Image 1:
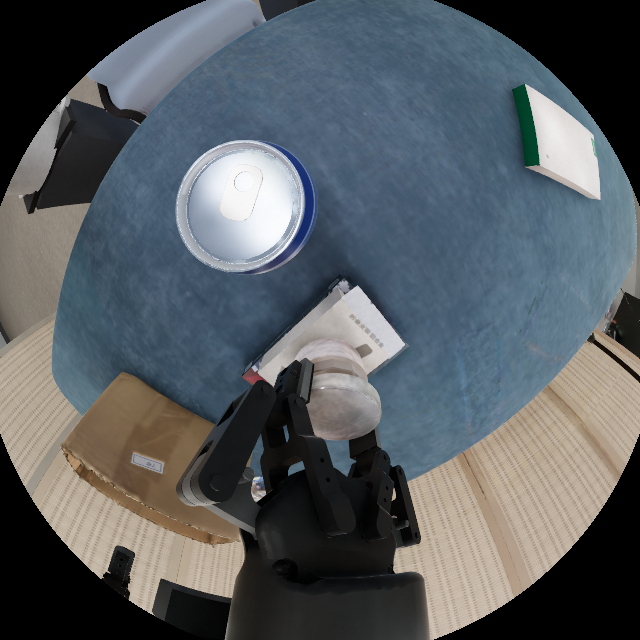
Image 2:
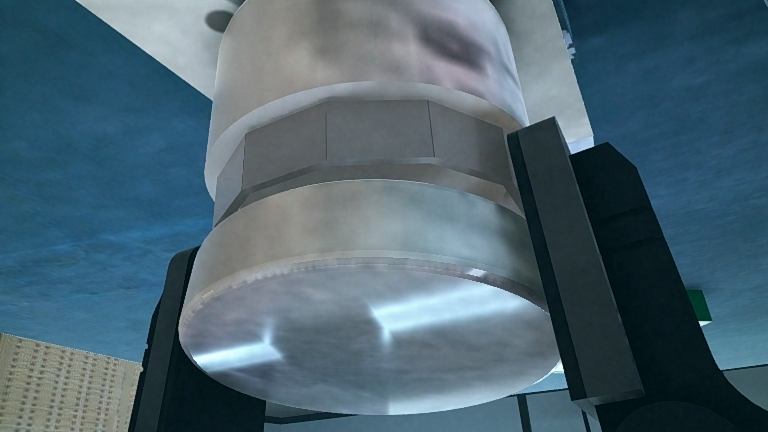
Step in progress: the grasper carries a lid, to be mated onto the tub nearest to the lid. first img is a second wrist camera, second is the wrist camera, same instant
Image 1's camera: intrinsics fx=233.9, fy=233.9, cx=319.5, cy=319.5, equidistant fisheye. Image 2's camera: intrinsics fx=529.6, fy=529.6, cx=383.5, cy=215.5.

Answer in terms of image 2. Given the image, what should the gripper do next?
Tilt the lid's back end 3 deg to the right and 9 deg away from the viewer, pivoting on its leading end. Shift the lid 0.003 m toward the viewer. Then slide it straight on.
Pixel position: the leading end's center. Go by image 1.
(336, 403)
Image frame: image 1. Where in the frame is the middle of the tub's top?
(330, 397)
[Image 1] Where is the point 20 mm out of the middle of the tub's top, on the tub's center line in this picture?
(332, 418)
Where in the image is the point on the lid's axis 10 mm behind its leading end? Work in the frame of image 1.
(335, 415)
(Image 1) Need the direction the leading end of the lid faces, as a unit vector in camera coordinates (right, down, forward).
[0.11, -0.50, 0.86]
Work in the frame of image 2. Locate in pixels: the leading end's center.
(377, 289)
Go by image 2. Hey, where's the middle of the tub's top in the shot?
(375, 242)
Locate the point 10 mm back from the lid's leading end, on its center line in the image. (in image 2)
(376, 346)
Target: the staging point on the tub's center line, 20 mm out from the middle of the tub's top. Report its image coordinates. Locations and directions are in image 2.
(382, 363)
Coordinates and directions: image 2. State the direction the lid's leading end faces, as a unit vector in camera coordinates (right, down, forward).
[0.01, -0.81, 0.59]
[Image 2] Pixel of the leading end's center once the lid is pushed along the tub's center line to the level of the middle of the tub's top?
(375, 250)
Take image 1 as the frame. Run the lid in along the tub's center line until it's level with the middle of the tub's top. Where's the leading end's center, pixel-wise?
(335, 396)
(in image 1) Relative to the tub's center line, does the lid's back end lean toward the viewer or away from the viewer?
Away
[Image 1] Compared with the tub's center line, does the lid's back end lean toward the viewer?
No
